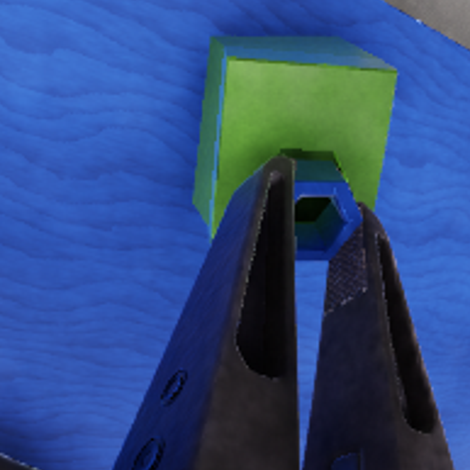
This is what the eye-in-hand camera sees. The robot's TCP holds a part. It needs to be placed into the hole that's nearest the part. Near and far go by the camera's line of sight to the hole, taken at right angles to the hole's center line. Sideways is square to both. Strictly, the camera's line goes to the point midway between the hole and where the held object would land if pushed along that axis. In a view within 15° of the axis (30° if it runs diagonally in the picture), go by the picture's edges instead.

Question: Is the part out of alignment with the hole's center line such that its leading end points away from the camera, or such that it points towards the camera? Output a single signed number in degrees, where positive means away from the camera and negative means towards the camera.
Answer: -3
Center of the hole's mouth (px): (302, 193)
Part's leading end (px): (301, 198)
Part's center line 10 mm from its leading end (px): (312, 219)
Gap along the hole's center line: 2.1 mm
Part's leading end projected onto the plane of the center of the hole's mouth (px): (300, 195)
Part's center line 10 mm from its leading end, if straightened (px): (309, 218)
